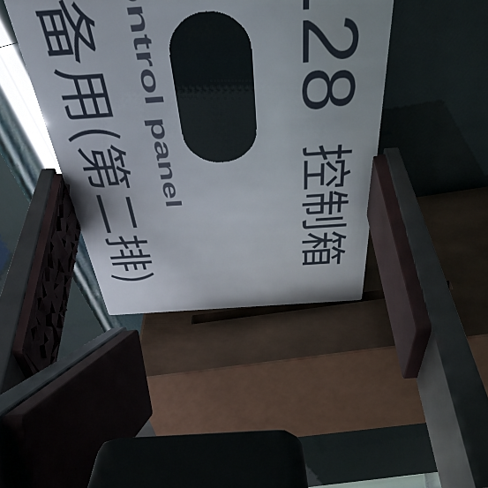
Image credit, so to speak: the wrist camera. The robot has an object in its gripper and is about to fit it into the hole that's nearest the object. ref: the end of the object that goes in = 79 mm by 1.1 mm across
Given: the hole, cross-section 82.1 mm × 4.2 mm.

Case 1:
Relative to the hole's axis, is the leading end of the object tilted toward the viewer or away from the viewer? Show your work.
If it were straight, the object would be seen about 49° from end-on
It's seen about 41° from end-on
Its rear end leans 49 - 41 = 8° toward the viewer, so its leading end points away from the viewer
Answer: Away
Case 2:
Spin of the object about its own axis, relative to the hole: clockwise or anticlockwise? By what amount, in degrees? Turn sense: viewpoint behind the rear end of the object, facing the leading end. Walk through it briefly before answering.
Across its leading end, its midline runs from (109, 314) to (361, 299)
Matched to the hole, that would run from (109, 313) to (361, 300)
So it's rolled about 1° anticlockwise
Answer: Anticlockwise, 1°
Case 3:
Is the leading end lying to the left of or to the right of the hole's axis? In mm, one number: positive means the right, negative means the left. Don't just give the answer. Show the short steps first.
Leading end at (234, 307), hole at (318, 302)
Gap along the axis ≈ 4.9 mm
Pushed straight in, it lands at (237, 318)
Its miss has a component of 82.3 px to the left
Scale that way ≈ 3.17 px/mm
Offset = 82.3 / 3.17 = 26.0 mm
Answer: -26.0
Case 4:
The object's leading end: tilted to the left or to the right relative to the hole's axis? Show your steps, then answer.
Leading end at (234, 307)
50 mm back along its center line: (220, 178)
If it were straight, that would be at (197, 168)
The difference has a component of 21.3 px to the right
At about 3.86 px/mm, that's 21.3 / 3.86 = 5.5 mm
Its rear end leans asin(5.5 / 50) = 6° that way, so its leading end points to the left
Answer: Left
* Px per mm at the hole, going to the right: 3.2
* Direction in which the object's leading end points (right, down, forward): [0.06, 0.69, 0.72]
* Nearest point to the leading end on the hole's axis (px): (316, 291)
